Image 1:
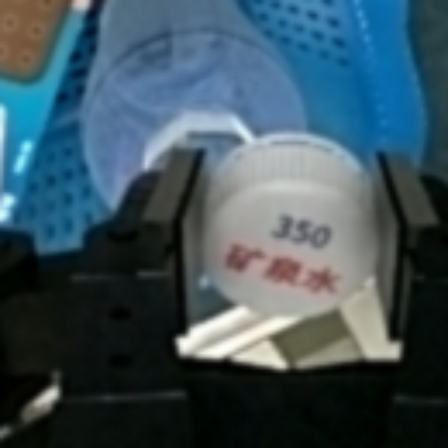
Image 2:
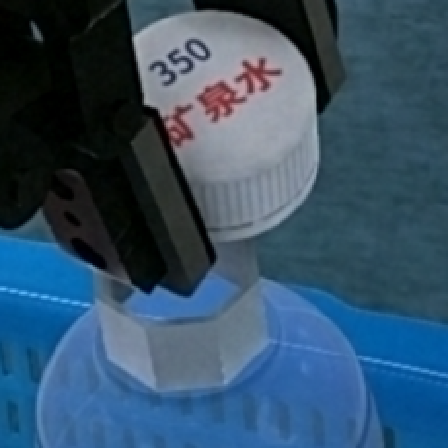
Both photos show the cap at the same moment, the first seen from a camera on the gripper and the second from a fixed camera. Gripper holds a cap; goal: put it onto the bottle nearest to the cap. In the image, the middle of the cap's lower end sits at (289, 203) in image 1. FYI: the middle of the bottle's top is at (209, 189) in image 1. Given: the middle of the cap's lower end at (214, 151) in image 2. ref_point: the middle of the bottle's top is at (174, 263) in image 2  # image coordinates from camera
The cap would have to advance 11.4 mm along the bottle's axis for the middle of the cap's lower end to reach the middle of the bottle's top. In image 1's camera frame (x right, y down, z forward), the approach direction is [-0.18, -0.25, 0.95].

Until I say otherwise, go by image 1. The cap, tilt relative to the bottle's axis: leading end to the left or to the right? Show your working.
Leading end at (289, 203)
10 mm back along its center line: (289, 234)
If it were straight, that would be at (300, 225)
The difference has a component of 13.1 px to the left
At about 5.37 px/mm, that's 13.1 / 5.37 = 2.4 mm
Its back end leans asin(2.4 / 10) = 14° that way, so its leading end points to the right
Answer: right

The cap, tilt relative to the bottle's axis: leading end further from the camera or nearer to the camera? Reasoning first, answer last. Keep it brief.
Leading end at (289, 203)
10 mm back along its center line: (289, 234)
If it were straight, that would be at (300, 225)
The difference has a component of 6.1 px further from the camera
At about 4.67 px/mm, that's 6.1 / 4.67 = 1.3 mm
Its back end leans asin(1.3 / 10) = 7° that way, so its leading end points nearer to the camera
Answer: nearer
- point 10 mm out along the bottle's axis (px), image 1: (214, 209)
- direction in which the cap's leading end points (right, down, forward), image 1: [0.01, -0.44, 0.90]
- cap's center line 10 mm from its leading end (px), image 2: (210, 114)
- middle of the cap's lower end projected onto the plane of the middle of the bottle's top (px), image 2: (222, 206)
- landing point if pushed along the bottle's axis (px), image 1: (278, 181)

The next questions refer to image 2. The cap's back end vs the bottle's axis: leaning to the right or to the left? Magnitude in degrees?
right, 1°

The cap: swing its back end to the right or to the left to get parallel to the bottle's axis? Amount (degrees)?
left, 1°

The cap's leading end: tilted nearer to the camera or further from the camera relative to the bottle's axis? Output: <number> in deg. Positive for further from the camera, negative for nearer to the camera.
16
